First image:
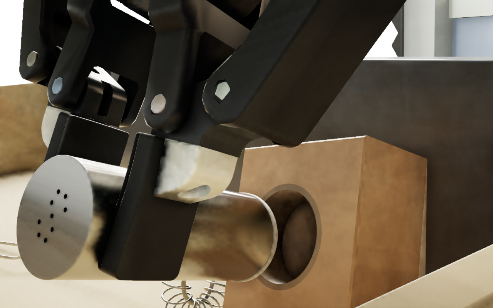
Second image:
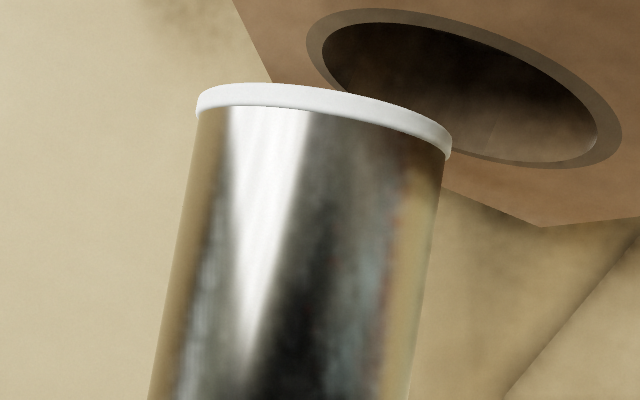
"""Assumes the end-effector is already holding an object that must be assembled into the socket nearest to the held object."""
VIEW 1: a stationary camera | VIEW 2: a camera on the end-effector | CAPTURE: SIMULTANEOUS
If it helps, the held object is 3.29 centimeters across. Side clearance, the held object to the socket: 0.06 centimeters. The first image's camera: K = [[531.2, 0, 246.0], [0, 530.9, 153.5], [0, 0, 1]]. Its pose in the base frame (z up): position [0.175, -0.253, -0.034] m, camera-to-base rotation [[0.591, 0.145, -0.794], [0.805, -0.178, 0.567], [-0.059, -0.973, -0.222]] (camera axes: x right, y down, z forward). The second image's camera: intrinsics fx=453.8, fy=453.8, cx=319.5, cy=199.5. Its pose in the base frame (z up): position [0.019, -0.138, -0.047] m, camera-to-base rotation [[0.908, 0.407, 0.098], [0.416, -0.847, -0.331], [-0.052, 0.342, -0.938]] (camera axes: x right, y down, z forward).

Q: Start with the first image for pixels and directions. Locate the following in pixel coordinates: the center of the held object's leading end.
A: (240, 236)
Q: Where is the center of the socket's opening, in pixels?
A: (281, 235)
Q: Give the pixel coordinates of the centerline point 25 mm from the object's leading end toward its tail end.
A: (196, 231)
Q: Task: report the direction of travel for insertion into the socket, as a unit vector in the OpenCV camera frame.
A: [0.76, 0.22, 0.61]
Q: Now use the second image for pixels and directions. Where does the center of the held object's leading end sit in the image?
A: (324, 125)
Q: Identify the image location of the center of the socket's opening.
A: (446, 104)
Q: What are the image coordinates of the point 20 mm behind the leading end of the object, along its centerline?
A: (299, 275)
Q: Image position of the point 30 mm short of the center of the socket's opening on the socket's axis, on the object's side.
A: (351, 326)
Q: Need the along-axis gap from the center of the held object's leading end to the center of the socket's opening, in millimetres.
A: 7.8
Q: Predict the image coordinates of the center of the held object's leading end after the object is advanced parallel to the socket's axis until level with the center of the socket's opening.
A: (348, 72)
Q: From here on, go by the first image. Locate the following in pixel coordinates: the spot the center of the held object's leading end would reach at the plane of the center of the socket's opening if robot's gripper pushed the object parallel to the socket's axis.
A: (256, 239)
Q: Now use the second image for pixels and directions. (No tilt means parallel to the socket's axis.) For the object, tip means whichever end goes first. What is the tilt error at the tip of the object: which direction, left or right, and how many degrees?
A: Left, 14°
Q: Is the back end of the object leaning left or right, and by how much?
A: Right, 14°
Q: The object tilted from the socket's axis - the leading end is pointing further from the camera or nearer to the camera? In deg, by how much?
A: 1° nearer
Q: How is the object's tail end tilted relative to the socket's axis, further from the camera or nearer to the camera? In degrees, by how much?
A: 1° further
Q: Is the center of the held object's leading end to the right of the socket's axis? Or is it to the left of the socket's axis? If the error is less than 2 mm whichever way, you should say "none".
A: left
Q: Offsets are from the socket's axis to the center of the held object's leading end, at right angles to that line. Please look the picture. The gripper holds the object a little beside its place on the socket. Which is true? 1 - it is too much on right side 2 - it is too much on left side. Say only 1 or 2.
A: 2
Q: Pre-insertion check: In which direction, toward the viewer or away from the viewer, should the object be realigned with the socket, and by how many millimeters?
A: Toward the viewer, 3.0 mm
